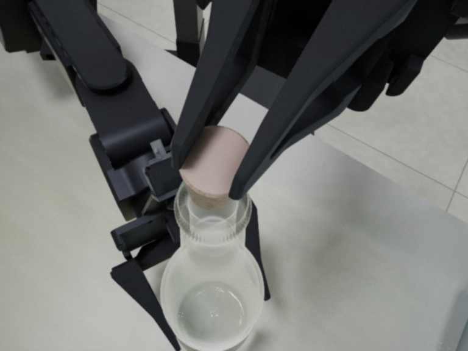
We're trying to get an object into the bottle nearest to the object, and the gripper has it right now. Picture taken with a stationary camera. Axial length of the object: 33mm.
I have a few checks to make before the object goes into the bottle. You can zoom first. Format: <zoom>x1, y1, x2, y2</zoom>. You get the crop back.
<zoom>120, 90, 300, 270</zoom>
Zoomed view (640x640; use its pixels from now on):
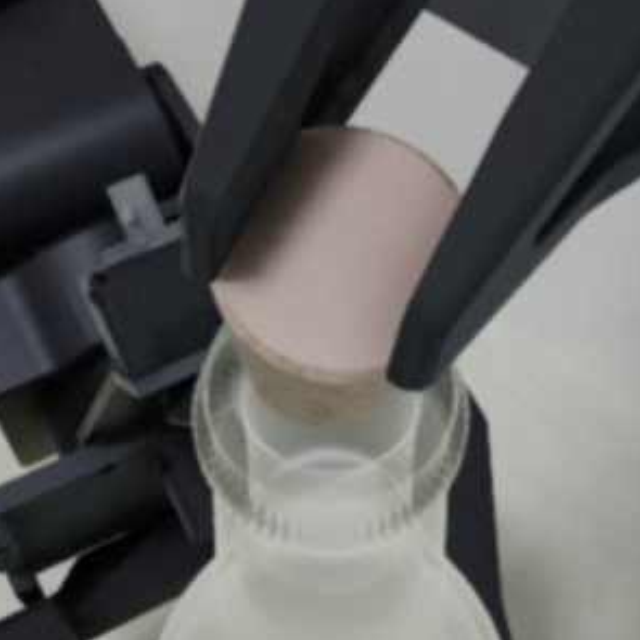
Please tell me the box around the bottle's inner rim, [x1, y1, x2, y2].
[230, 288, 432, 469]
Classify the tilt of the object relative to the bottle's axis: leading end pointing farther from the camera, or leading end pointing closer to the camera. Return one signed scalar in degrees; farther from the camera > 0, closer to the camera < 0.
+12
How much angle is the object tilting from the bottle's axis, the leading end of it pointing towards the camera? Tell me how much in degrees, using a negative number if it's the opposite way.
-12
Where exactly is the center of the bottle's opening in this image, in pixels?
(331, 375)
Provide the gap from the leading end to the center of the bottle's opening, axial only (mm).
5.5 mm
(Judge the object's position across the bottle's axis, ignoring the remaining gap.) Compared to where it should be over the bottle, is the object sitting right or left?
left
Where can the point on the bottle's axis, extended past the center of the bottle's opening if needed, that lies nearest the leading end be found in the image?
(331, 352)
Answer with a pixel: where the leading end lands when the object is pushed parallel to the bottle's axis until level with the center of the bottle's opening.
(324, 376)
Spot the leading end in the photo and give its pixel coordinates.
(324, 352)
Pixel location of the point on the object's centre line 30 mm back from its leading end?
(341, 260)
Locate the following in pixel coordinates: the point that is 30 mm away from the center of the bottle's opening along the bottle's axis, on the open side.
(331, 228)
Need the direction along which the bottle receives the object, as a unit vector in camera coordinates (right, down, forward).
[-0.05, 0.49, 0.87]
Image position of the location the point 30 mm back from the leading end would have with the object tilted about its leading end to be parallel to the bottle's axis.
(323, 194)
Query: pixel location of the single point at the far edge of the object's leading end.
(325, 277)
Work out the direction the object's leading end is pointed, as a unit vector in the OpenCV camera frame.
[-0.10, 0.30, 0.95]
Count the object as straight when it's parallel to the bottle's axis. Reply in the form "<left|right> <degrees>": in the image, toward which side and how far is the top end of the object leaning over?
right 3
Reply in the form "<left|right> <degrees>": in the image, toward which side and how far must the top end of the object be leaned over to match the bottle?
left 3
